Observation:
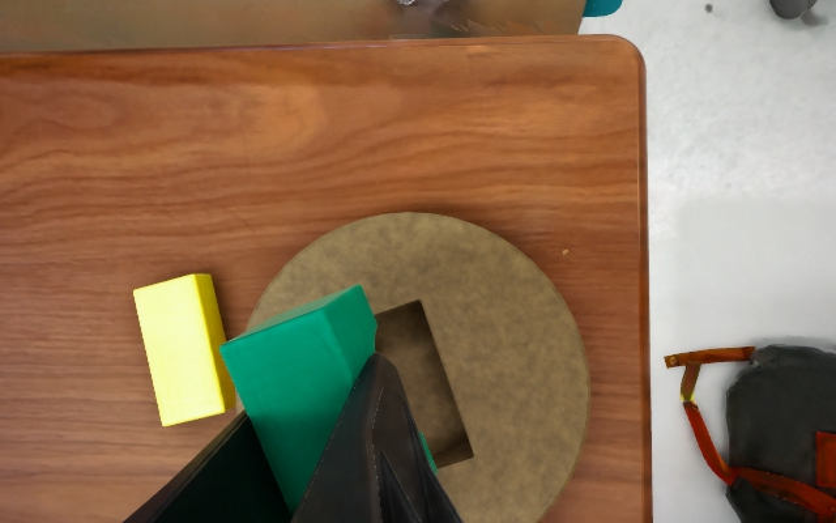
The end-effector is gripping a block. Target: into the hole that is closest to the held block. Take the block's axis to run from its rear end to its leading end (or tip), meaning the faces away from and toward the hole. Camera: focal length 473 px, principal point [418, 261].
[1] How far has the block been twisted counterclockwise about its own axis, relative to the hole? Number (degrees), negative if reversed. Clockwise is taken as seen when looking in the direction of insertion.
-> 1.4
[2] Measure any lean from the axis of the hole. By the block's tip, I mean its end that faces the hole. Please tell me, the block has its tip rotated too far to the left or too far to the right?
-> Too far to the right.
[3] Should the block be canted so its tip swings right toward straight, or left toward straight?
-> Left
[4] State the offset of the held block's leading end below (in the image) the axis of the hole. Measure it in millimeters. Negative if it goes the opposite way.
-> -8.4
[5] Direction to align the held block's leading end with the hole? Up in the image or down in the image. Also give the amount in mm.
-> 8.4 mm down
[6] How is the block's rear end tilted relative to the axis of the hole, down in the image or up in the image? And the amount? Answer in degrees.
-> 10.9 degrees down
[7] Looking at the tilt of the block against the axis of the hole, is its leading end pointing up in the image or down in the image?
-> up
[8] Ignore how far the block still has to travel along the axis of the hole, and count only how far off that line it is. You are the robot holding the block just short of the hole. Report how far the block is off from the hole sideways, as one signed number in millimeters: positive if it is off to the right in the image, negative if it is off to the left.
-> -11.5 mm
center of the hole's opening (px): [408, 390]
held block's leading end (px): [356, 392]
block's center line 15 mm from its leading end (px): [339, 416]
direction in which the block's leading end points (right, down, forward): [0.18, -0.15, 0.97]
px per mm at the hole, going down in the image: 2.7
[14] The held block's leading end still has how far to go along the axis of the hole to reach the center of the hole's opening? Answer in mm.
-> Hard to tell from nearly end-on: about 24 to 44 mm. A side view would help.
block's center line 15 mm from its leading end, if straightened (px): [345, 406]
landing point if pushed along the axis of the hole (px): [378, 367]
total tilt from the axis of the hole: 12.6 degrees
